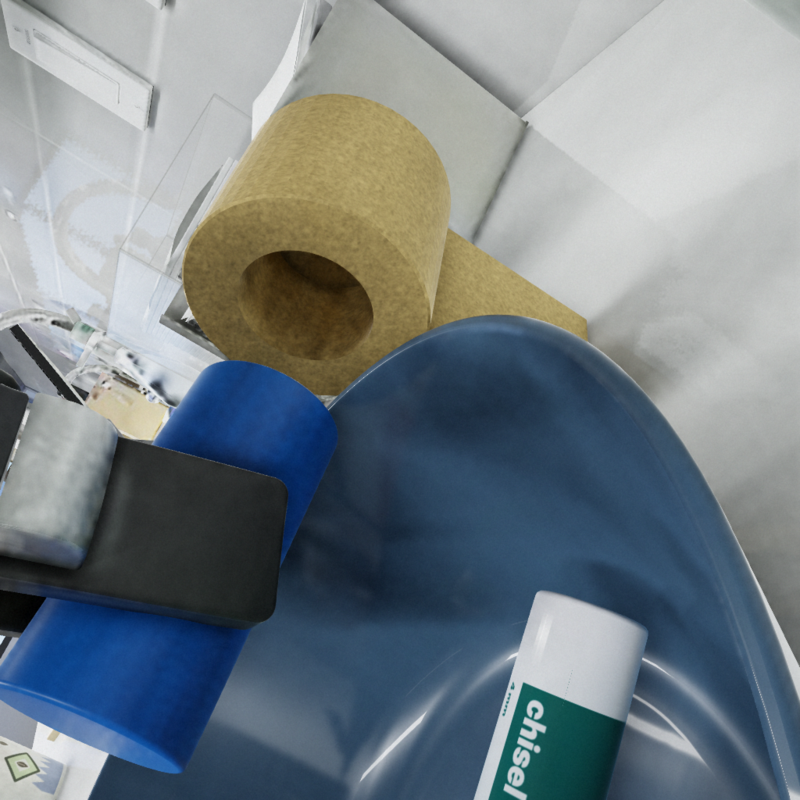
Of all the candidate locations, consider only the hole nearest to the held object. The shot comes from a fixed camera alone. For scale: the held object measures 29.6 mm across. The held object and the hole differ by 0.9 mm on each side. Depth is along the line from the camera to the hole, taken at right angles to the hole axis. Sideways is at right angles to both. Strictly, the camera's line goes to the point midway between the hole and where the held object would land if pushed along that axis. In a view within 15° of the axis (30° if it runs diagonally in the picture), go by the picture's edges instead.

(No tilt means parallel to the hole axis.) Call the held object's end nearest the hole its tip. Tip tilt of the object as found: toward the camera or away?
As found, the tip is tilted 6° toward the camera.
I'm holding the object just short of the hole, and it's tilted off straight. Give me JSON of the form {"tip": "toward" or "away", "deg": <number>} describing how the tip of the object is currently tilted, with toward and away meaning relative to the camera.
{"tip": "toward", "deg": 6}
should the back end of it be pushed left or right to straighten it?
right
